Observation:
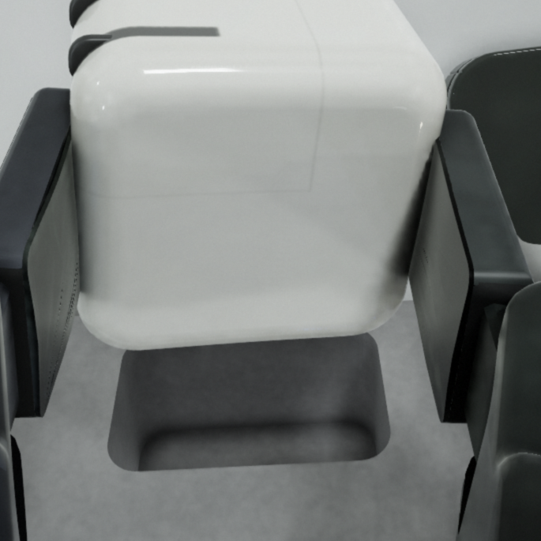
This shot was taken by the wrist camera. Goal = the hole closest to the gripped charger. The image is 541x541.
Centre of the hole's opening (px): (249, 392)
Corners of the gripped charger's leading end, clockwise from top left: (98, 241), (340, 231), (381, 341), (102, 360)
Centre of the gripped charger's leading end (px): (234, 289)
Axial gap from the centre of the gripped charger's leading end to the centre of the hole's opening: 0.0322 m
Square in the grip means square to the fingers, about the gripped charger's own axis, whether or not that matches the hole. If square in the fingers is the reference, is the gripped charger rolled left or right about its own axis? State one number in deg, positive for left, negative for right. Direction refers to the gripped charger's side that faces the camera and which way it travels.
-10
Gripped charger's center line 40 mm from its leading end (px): (255, 48)
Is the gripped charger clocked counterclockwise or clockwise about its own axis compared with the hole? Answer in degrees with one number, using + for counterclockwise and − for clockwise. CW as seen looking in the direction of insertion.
9
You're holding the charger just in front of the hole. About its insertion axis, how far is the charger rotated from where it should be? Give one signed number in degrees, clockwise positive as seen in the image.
-9°
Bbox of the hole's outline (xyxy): [102, 324, 394, 473]
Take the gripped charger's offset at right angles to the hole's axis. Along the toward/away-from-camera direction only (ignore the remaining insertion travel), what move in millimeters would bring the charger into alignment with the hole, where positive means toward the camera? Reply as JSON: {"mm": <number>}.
{"mm": -9.0}
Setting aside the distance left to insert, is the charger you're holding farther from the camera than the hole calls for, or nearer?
Nearer
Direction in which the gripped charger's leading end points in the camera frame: [-0.10, 0.85, 0.52]
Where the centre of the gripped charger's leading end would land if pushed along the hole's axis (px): (246, 434)
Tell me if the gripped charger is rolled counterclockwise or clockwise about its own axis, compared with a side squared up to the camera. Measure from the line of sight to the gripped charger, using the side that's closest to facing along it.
Counterclockwise
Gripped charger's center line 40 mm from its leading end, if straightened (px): (212, 47)
